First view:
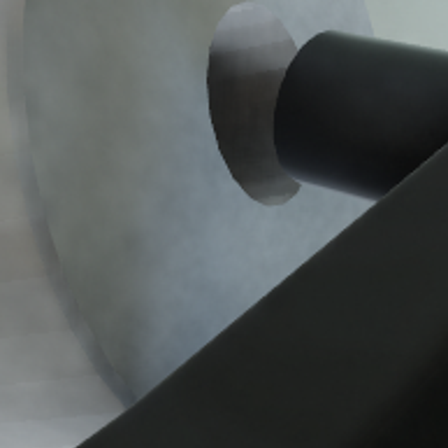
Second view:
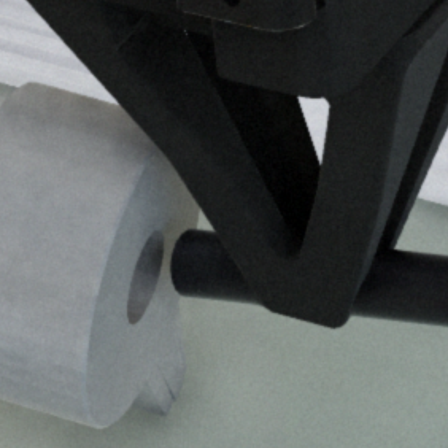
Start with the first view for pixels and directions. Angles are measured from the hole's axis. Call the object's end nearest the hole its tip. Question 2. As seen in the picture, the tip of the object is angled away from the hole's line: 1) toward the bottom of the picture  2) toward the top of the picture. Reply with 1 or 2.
2
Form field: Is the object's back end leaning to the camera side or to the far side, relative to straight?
The back end leans 10° to the camera side.
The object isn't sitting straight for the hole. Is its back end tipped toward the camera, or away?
Toward
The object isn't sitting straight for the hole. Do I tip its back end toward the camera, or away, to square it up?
Away
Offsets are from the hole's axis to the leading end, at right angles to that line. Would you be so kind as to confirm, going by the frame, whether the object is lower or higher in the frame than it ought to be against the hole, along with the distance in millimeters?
Lower, 1 mm
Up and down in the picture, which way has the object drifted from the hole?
Down
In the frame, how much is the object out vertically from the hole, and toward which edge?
1 mm, toward the bottom edge
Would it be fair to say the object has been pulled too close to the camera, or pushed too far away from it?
pulled
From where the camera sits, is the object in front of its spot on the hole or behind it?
in front
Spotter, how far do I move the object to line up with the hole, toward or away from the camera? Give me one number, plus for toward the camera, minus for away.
-4 mm
